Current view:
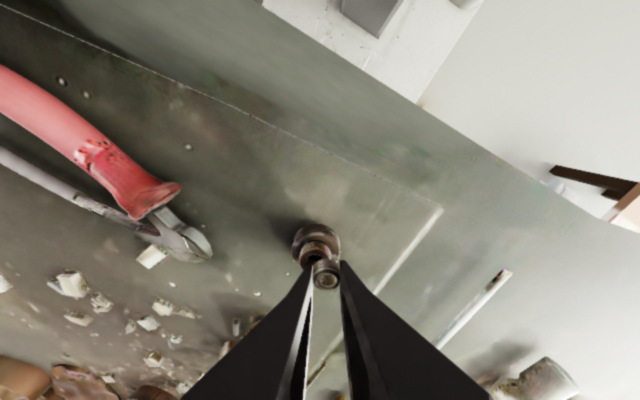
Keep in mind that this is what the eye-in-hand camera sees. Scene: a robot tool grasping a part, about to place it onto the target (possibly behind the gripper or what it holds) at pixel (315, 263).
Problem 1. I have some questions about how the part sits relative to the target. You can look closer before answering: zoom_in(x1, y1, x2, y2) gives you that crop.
zoom_in(280, 200, 380, 300)
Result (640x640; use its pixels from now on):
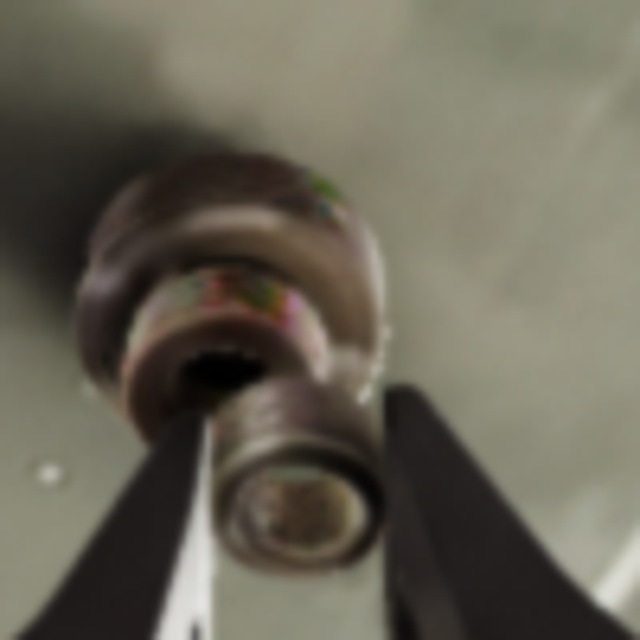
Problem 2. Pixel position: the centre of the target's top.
(224, 403)
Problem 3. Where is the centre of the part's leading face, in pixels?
(295, 441)
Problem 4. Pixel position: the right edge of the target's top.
(330, 407)
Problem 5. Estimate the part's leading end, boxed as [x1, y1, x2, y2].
[207, 371, 384, 507]
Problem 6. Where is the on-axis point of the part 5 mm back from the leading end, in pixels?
(296, 482)
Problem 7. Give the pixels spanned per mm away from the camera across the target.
8.8
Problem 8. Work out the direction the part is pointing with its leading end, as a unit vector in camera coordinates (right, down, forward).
[0.02, -0.41, 0.91]
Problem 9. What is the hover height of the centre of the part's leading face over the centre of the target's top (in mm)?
1.5 mm
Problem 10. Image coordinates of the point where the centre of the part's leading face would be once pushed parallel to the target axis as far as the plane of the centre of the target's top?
(295, 429)
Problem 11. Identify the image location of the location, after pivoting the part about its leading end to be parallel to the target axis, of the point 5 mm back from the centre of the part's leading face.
(295, 481)
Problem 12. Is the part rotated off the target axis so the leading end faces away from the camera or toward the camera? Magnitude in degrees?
Toward, 1 degree
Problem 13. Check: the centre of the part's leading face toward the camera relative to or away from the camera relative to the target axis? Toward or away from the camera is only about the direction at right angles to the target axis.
Away
